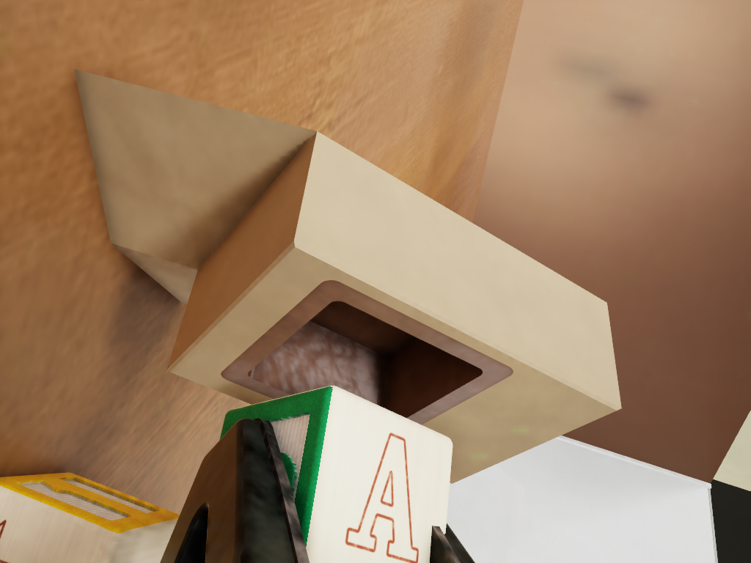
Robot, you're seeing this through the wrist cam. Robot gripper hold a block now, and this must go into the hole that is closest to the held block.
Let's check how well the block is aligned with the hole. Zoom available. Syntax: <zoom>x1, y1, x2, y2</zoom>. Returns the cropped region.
<zoom>90, 103, 550, 563</zoom>
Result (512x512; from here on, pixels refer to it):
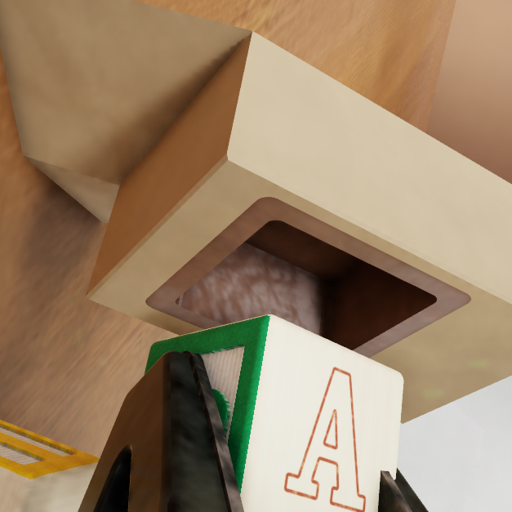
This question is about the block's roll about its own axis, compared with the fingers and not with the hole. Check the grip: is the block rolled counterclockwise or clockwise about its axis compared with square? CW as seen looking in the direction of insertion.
clockwise
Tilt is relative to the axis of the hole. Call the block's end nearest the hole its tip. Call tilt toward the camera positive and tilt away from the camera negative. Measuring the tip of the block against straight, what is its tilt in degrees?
+11°
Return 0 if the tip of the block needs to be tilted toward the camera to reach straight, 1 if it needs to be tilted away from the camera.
1
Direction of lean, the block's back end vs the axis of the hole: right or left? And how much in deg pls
left, 2°
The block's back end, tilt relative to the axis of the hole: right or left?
left
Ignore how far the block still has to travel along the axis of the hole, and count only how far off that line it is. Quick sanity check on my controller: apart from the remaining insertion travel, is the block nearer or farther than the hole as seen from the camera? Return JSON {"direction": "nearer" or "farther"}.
{"direction": "farther"}
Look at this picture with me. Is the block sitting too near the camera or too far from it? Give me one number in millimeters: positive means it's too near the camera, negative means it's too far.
-5.7 mm
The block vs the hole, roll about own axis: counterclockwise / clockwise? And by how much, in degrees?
clockwise, 11°
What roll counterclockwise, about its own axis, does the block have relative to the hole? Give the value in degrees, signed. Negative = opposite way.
-11
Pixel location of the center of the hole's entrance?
[302, 301]
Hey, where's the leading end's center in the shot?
[277, 355]
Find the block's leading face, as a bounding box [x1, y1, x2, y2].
[148, 309, 408, 390]
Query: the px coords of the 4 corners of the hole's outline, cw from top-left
[171, 303], [273, 216], [441, 299], [324, 366]
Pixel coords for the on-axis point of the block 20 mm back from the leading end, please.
[256, 483]
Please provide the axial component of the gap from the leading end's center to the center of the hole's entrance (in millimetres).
7.3 mm
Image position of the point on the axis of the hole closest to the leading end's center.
[297, 341]
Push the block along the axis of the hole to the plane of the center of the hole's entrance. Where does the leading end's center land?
[282, 316]
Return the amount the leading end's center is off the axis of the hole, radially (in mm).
6.4 mm
